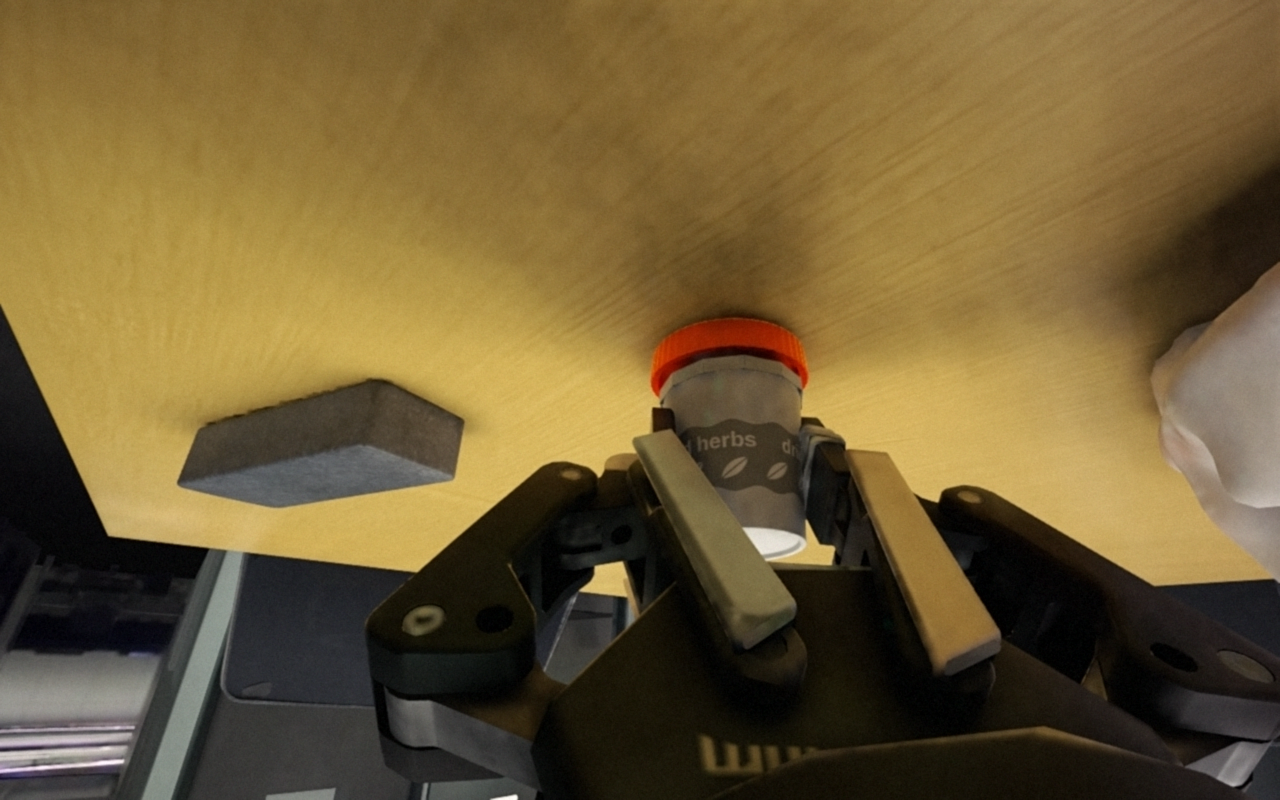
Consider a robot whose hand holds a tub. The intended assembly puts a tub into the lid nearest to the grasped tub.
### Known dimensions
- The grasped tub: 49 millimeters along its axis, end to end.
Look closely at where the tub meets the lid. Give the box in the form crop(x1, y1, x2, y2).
crop(610, 280, 870, 540)
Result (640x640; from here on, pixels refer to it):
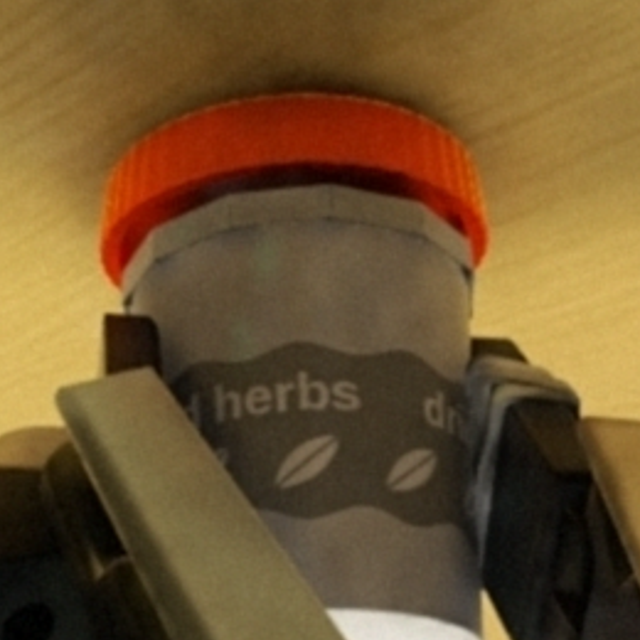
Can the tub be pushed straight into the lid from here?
Not yet. Swing the tub's tail end 4° to the far side, pivoting on its leading end. Move the tub 3.3 mm to the far side. Then push it straight in.
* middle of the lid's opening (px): (290,259)
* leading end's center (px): (295,281)
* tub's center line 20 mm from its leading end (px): (304,420)
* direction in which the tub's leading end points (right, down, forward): [0.02, -0.87, 0.49]
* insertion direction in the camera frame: [0.03, -0.90, 0.43]
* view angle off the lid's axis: 63°
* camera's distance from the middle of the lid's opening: 18.8 cm
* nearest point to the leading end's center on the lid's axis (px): (292,291)
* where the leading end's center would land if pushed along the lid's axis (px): (294,247)
